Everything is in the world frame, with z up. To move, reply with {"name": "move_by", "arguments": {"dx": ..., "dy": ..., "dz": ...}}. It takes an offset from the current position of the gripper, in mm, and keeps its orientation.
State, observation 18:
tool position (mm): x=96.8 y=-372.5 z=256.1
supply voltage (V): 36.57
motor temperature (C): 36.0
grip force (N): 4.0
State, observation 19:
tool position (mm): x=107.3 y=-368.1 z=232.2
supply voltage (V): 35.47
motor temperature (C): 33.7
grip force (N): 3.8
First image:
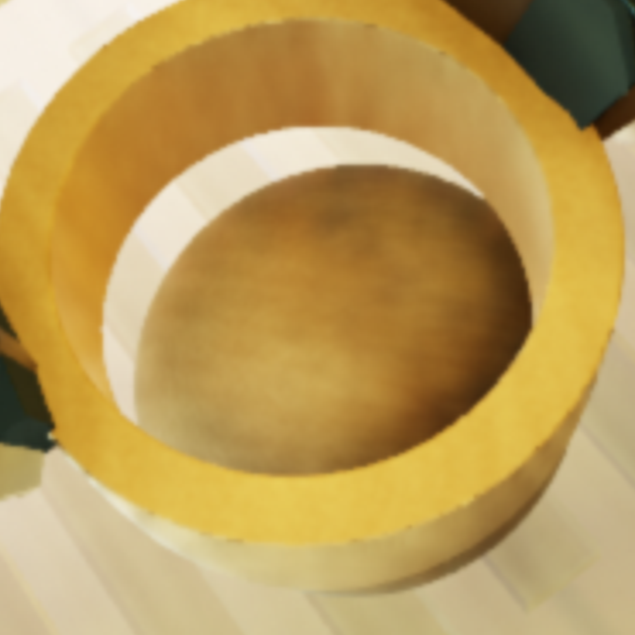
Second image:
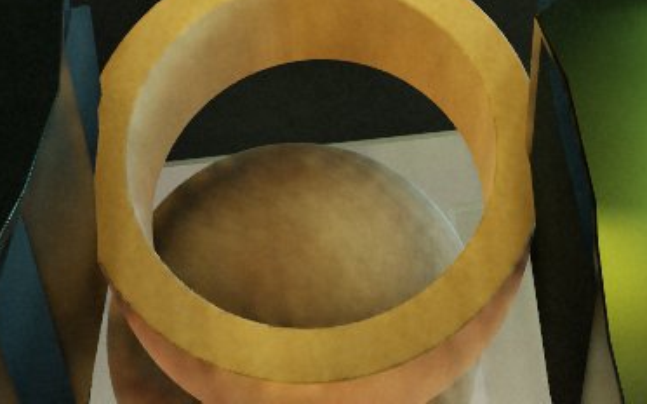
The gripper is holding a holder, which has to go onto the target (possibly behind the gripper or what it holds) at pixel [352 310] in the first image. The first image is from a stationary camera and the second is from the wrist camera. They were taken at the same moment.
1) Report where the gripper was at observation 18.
x=96.8 y=-372.5 z=256.1
